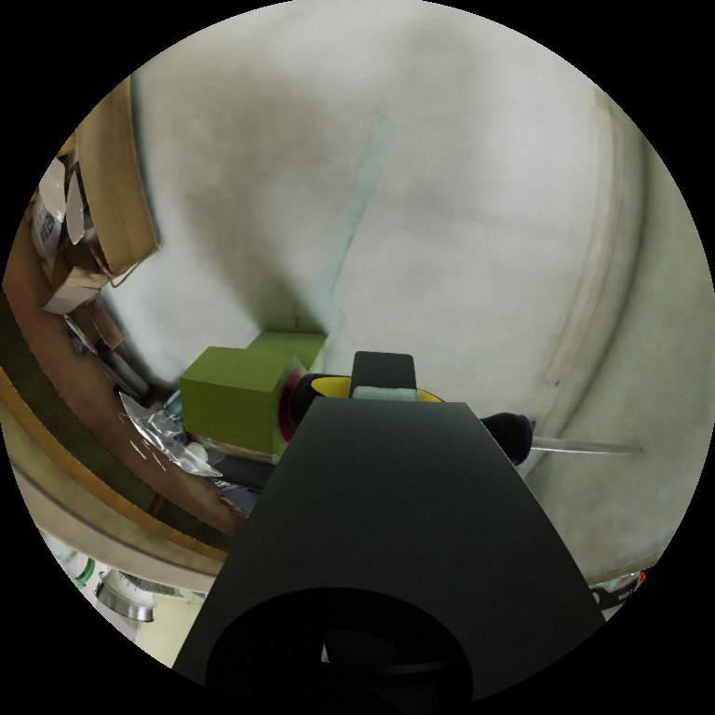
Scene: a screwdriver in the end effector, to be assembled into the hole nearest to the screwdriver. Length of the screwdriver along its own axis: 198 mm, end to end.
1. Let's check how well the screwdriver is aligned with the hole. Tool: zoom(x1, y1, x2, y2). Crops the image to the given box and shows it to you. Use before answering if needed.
zoom(160, 310, 350, 500)
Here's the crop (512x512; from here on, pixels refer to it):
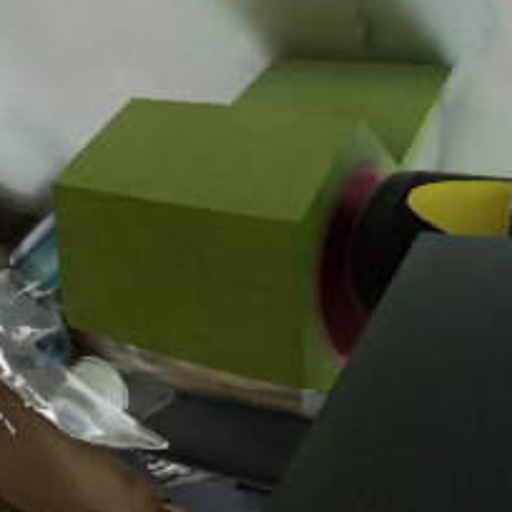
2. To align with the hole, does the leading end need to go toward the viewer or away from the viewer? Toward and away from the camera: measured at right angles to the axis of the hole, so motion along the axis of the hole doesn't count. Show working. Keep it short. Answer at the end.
Leading end at (364, 240), hole at (359, 266)
Gap along the axis ≈ 1.6 mm
Pushed straight in, it lands at (354, 238)
Its miss has a component of 8.5 px toward the viewer
Scale that way ≈ 2.35 px/mm
Offset = 8.5 / 2.35 = 3.6 mm
Answer: away
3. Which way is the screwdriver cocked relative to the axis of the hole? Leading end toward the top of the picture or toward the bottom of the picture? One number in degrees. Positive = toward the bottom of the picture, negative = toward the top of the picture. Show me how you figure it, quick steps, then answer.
Leading end at (364, 240)
10 mm back along its center line: (425, 255)
If it were straight, that would be at (426, 247)
The difference has a component of 7.9 px toward the bottom of the picture
At about 6.71 px/mm, that's 7.9 / 6.71 = 1.2 mm
Its rear end leans asin(1.2 / 10) = 7° that way, so its leading end points toward the top of the picture
Answer: -7
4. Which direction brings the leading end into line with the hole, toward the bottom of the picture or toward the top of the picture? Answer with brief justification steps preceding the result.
Leading end at (364, 240), hole at (359, 266)
Gap along the axis ≈ 1.6 mm
Pushed straight in, it lands at (354, 238)
Its miss has a component of 26.5 px toward the top of the picture
Scale that way ≈ 6.41 px/mm
Offset = 26.5 / 6.41 = 4.1 mm
Answer: down
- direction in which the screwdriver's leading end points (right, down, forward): [-0.97, -0.19, 0.15]
